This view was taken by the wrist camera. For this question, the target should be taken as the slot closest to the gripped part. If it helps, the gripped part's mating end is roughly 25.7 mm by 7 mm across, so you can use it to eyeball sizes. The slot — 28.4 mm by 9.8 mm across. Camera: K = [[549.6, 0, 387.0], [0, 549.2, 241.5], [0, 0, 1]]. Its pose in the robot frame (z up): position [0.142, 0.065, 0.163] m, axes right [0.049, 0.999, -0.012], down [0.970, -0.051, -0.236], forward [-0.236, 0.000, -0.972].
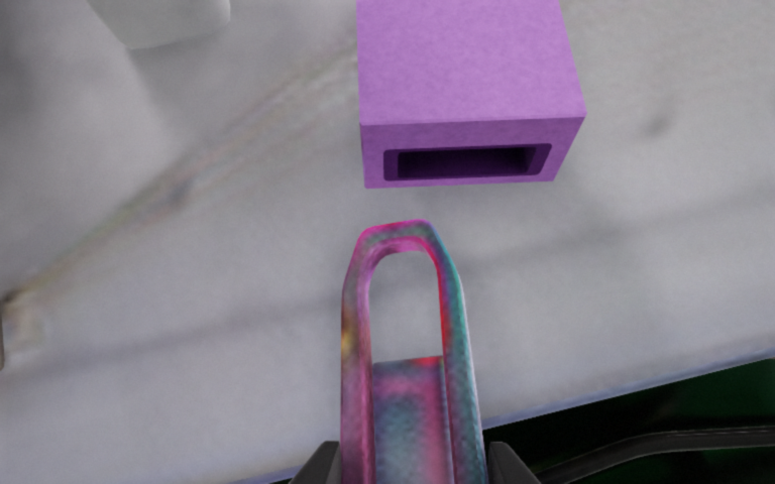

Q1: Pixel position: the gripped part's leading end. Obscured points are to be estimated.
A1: (398, 227)
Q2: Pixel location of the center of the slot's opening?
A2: (465, 163)
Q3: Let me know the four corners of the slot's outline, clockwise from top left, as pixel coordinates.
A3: (398, 152), (537, 146), (526, 173), (397, 178)
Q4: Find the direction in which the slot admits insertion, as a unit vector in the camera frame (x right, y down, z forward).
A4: [-0.05, -0.90, 0.44]
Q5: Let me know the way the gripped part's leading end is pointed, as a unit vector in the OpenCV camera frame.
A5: [-0.05, -0.90, 0.43]
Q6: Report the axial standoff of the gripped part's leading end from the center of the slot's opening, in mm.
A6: 6.6
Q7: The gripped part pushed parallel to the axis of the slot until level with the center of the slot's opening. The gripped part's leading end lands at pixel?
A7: (396, 203)
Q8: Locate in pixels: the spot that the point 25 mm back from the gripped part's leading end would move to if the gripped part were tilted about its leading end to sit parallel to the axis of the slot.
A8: (404, 332)
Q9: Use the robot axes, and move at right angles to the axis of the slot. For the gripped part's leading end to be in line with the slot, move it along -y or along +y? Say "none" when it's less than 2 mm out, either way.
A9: +y
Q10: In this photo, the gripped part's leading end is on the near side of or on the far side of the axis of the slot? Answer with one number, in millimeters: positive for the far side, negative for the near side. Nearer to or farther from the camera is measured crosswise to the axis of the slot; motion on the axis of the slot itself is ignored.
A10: 14.1
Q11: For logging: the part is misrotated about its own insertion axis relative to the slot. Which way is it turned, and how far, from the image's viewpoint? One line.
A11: counterclockwise 15 degrees
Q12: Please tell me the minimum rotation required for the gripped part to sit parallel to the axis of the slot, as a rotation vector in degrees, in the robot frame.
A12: [0, 0, 0]
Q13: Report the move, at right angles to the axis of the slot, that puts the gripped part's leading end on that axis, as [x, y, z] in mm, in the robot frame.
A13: [-3.3, 14.6, 15.2]
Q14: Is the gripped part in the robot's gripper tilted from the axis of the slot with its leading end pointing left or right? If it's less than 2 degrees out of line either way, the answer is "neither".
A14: neither
